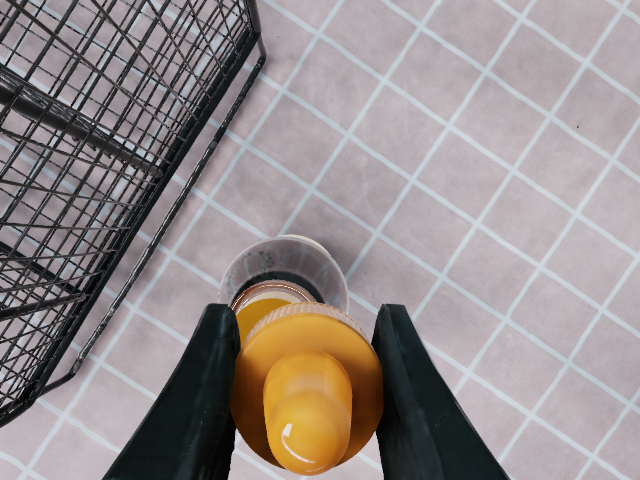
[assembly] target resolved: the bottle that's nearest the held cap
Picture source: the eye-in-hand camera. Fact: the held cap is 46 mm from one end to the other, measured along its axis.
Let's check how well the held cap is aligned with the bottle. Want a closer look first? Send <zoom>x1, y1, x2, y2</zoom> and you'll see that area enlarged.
<zoom>160, 200, 440, 480</zoom>
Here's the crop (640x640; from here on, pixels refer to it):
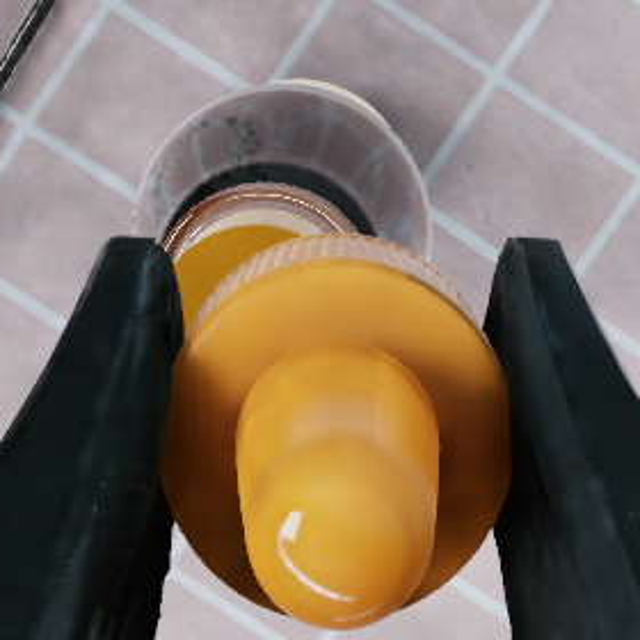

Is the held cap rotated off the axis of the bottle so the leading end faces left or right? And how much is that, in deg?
0°

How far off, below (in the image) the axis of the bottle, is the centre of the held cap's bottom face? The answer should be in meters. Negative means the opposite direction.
0.000

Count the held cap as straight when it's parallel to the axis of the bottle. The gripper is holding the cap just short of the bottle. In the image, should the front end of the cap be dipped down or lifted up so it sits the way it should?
up

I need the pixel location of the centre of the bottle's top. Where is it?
(254, 326)

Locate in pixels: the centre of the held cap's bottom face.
(335, 391)

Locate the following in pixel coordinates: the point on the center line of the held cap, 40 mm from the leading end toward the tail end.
(336, 525)

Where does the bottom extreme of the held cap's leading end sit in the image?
(335, 554)

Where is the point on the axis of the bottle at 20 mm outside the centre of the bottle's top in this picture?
(239, 373)

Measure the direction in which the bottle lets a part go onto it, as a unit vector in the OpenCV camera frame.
[-0.02, -0.03, 1.00]

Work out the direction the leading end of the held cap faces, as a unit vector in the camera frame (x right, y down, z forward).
[-0.03, 0.07, 1.00]

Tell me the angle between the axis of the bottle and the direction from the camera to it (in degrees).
15°

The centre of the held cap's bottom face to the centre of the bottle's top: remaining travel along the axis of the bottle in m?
Can't tell exactly when looking along the axis: probably 0.015 to 0.030 m. A look from the side would settle it.

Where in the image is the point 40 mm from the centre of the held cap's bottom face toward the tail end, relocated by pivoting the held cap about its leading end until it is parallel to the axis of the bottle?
(333, 585)

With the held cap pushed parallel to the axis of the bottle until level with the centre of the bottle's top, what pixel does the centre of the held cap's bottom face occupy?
(336, 327)

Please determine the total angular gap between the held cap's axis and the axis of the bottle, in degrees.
5°
